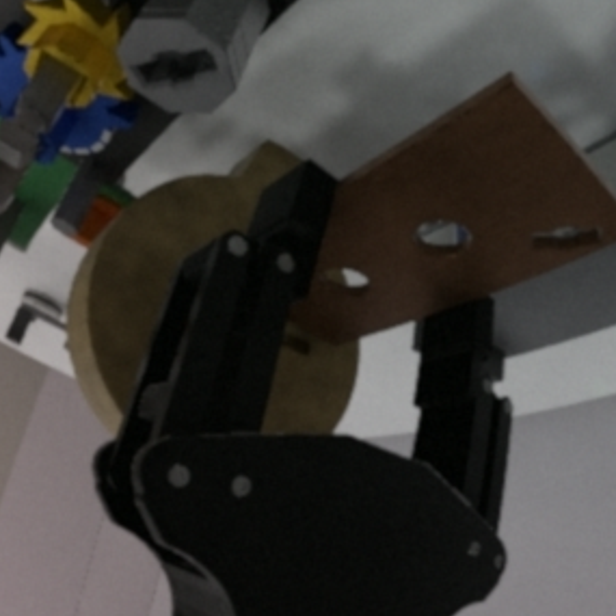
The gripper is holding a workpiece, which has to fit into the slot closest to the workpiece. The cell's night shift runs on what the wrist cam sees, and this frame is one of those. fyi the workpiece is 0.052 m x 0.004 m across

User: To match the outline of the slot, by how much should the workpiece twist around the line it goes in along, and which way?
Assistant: Anticlockwise, 4°.

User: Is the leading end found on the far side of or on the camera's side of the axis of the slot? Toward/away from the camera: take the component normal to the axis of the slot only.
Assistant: far side

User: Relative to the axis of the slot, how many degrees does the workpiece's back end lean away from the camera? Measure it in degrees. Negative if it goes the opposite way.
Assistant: 1

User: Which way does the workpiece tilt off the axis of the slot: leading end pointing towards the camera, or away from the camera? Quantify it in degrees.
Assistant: 1 degree towards

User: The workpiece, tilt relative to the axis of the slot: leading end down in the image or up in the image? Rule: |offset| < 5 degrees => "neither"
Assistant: neither

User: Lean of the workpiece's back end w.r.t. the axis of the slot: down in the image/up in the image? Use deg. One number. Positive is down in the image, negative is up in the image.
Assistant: -1
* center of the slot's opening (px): [243, 319]
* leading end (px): [273, 307]
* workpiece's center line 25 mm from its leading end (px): [326, 285]
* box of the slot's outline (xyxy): [166, 274, 311, 357]
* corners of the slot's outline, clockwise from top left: [172, 274], [311, 342], [308, 357], [166, 290]
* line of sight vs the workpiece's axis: 39 degrees
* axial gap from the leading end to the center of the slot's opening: 6.8 mm
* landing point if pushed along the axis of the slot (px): [261, 311]
